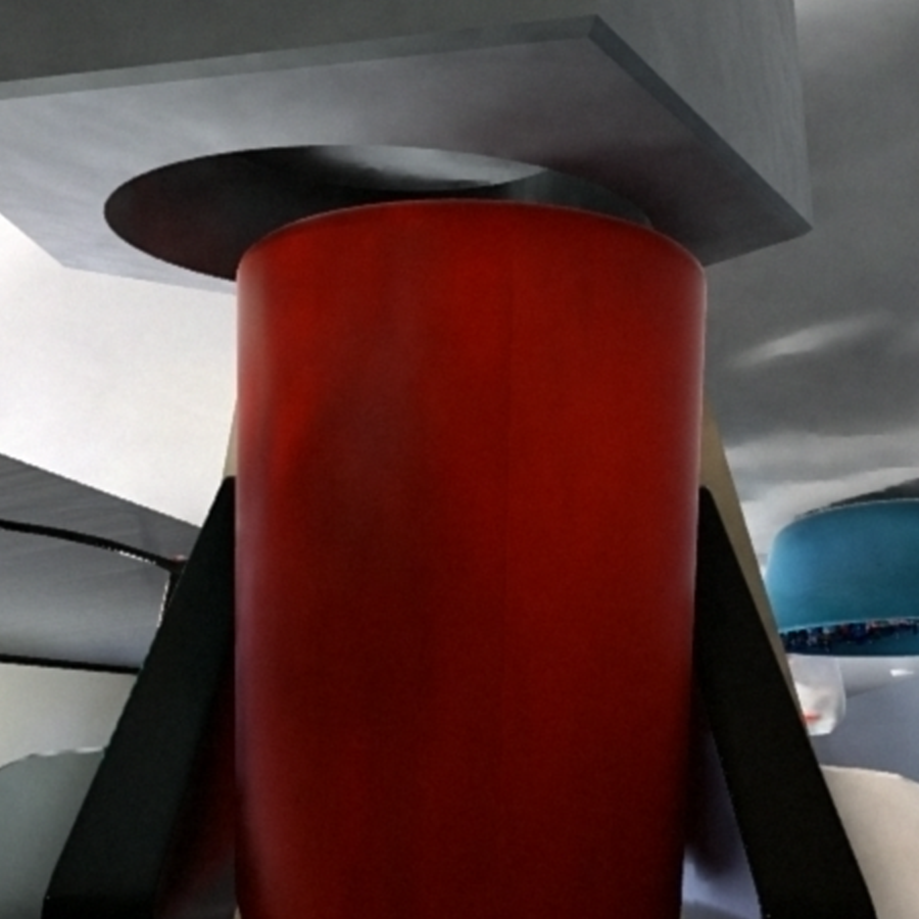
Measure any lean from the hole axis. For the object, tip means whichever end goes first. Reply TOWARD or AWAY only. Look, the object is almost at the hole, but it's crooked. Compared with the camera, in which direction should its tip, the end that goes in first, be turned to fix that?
TOWARD
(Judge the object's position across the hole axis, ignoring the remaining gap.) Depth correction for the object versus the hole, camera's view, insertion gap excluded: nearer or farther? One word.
nearer
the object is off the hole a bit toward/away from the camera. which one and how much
away, 1.3 mm
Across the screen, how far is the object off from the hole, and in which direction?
8.5 mm to the right
